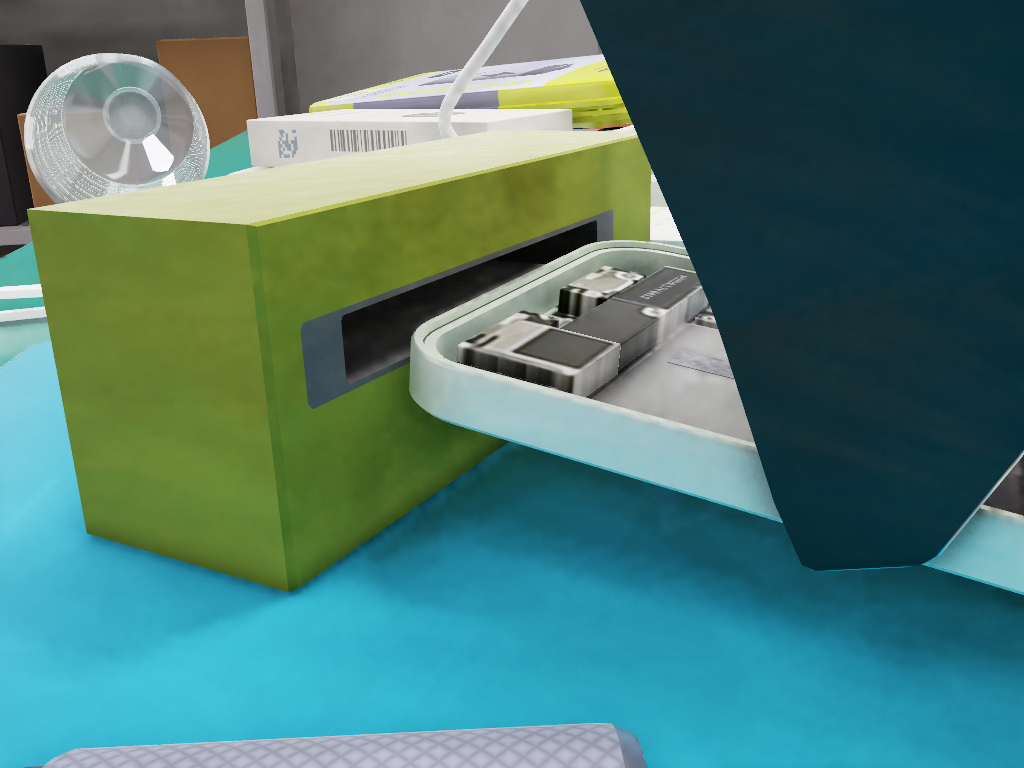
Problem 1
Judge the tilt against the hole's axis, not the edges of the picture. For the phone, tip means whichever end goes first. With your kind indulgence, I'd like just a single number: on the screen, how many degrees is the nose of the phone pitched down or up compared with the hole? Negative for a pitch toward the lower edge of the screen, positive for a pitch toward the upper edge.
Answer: +6.8°

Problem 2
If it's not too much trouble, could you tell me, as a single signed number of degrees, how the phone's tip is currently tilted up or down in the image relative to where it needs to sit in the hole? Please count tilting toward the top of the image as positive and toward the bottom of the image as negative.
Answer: +6.8°

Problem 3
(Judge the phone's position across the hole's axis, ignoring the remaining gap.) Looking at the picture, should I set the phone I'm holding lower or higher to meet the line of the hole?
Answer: higher

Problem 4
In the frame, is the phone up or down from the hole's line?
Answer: It's down from the line in the frame.

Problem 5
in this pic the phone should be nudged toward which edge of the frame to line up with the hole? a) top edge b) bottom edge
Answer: a

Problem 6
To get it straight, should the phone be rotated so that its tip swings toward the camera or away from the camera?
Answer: Away from the camera

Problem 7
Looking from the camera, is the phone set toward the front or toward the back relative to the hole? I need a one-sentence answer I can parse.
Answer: It is set toward the back.

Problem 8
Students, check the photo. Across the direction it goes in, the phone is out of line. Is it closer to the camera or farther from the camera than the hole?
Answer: Farther
